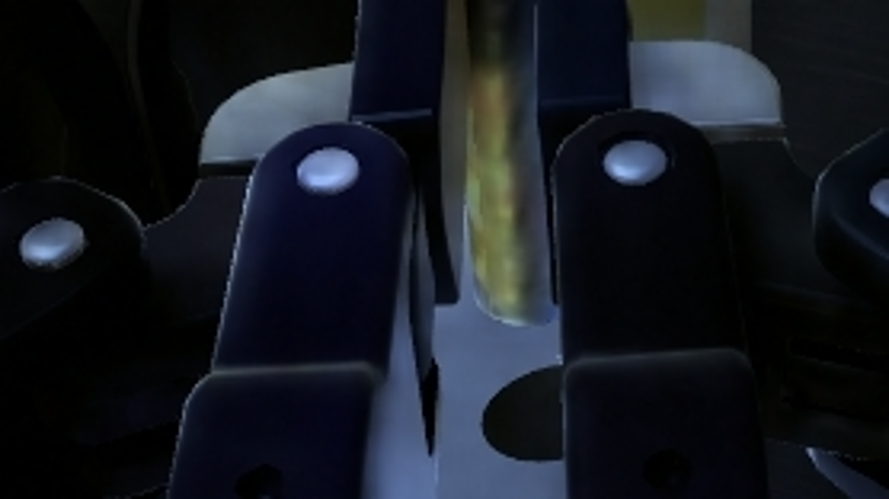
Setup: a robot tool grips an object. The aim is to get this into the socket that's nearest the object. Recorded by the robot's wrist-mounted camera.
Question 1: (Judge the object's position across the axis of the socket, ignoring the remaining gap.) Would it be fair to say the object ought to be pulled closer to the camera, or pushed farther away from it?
pushed
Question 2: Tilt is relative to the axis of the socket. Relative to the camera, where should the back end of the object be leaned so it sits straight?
Away from the camera
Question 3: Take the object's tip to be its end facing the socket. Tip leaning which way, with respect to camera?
Away from the camera.
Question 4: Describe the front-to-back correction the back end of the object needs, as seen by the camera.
Leaning away from the camera
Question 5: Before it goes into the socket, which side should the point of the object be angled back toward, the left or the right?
It should be angled back toward the right.
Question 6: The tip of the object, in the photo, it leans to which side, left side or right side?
left
